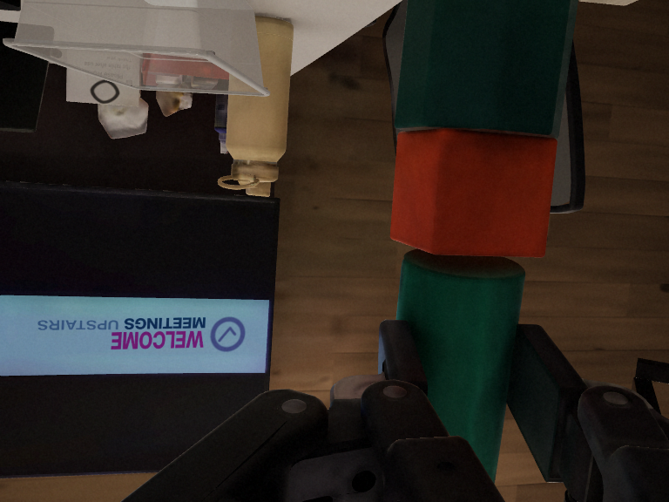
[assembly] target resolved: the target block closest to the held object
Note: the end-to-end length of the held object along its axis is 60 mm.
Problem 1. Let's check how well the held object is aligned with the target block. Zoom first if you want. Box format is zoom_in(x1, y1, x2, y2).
zoom_in(340, 190, 640, 490)
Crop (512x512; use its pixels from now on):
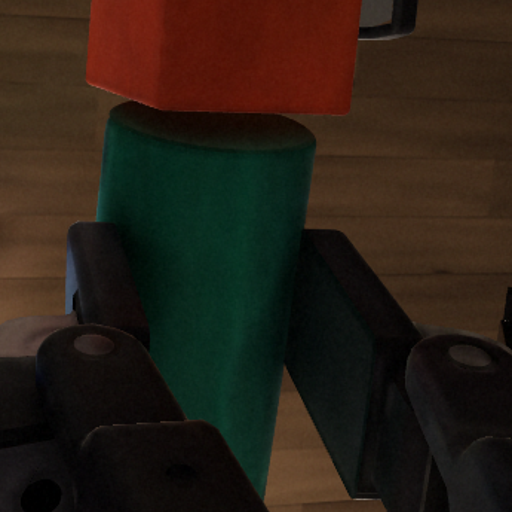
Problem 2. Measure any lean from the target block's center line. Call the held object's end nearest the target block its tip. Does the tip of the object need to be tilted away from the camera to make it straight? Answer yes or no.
yes
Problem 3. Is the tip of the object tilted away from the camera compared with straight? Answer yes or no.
no
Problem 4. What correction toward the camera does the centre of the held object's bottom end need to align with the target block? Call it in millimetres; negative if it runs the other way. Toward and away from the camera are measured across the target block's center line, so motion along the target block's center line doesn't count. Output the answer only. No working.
-2.8
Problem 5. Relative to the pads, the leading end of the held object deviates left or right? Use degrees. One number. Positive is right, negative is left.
+1.7
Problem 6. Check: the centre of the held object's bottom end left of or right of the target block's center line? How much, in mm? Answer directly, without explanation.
0.4 mm right
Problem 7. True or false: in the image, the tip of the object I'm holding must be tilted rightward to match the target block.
False
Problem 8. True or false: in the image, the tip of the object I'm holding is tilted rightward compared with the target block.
True
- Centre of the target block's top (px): (209, 100)
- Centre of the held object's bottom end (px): (210, 121)
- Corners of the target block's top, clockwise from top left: (82, 85), (253, 91), (352, 117), (155, 111)
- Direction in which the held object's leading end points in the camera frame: [0.07, -0.97, -0.25]
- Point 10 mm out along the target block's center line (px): (203, 166)
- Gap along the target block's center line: 2.8 mm
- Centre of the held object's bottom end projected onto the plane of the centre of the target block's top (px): (212, 102)
